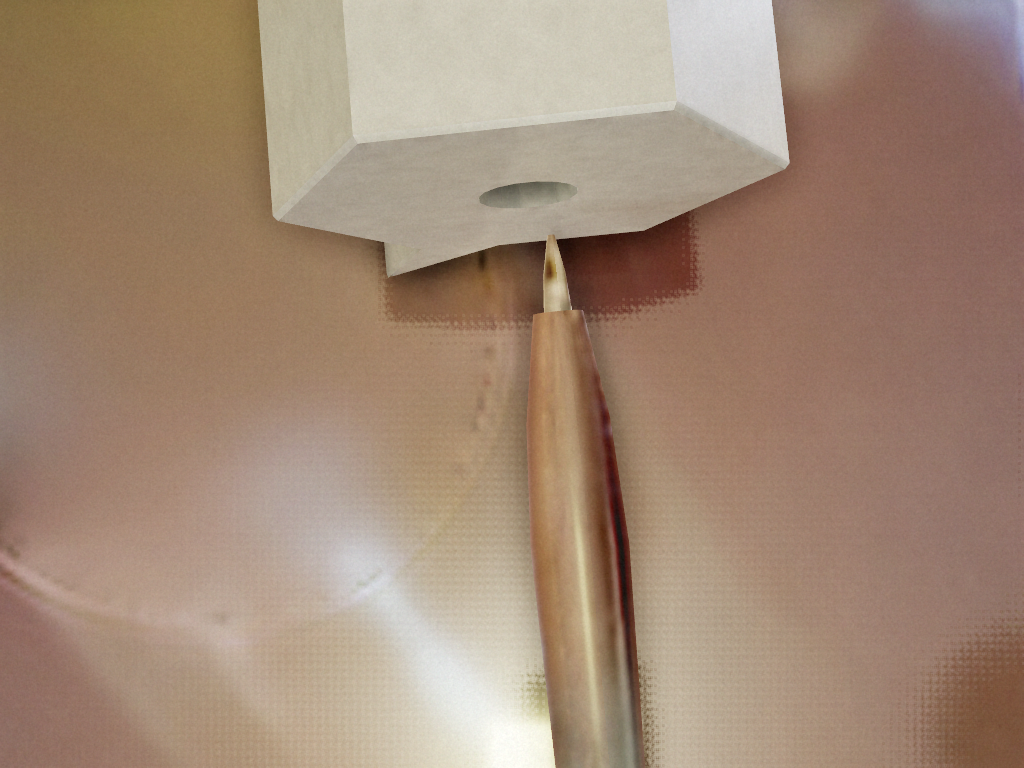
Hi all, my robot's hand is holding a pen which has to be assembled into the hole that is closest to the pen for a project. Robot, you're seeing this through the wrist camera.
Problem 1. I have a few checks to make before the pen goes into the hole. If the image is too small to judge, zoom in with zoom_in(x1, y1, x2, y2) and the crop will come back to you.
zoom_in(410, 150, 740, 480)
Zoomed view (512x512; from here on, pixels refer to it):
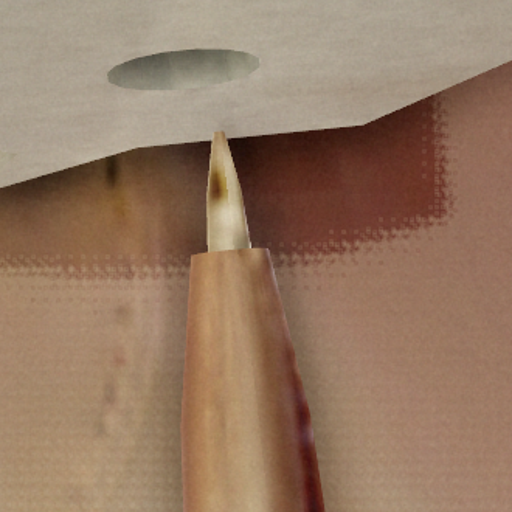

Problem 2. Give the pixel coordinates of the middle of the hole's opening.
[183, 70]

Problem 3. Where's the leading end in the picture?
[218, 131]

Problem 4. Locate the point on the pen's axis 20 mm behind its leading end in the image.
[245, 419]

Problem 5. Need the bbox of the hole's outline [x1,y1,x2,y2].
[106, 48, 260, 90]

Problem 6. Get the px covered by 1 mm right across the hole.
15.2

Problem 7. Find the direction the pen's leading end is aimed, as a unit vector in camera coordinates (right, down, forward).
[-0.09, -1.00, 0.01]

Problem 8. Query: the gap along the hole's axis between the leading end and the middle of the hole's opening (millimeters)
3 mm

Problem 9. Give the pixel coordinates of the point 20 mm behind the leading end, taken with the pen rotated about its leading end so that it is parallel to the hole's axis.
[244, 419]

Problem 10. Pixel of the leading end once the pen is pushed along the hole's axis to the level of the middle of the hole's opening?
[214, 90]

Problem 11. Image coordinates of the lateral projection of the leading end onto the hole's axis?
[187, 114]

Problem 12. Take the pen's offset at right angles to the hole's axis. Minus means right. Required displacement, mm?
2 mm

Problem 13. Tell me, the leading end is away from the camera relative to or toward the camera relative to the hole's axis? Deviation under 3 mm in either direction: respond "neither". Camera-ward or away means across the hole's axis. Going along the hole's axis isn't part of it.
Away

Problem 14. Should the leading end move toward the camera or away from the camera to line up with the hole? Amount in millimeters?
Toward, 6 mm

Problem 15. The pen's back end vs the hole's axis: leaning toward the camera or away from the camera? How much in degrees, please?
Away, 4°

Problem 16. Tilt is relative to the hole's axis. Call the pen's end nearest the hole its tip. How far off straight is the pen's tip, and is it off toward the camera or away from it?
4°, toward the camera
